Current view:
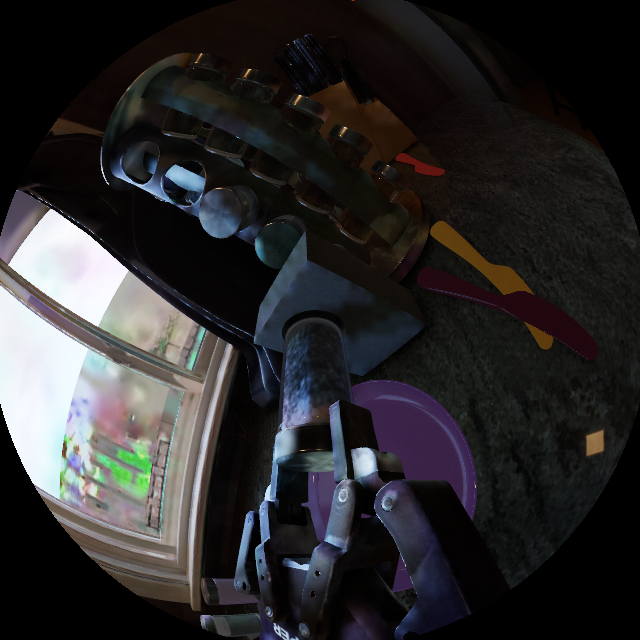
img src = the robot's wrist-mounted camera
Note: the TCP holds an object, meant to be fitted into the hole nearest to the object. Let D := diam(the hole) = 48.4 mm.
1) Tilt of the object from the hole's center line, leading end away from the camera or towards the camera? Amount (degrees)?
Away, 6°
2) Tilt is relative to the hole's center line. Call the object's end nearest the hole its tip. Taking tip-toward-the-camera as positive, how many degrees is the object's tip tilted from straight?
-6 degrees
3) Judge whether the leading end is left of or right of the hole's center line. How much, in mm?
0 mm
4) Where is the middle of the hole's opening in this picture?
(314, 333)
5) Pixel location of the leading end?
(313, 337)
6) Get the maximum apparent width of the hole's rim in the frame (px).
64 px
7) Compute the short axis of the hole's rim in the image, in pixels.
42 px
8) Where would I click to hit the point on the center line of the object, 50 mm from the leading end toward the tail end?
(316, 395)
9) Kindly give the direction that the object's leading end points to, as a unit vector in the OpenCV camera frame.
[-0.05, -0.63, 0.77]
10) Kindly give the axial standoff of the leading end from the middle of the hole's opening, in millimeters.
4 mm
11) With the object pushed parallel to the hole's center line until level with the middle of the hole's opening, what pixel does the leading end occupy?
(313, 333)
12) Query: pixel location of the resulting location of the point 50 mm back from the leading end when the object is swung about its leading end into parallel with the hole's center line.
(317, 399)
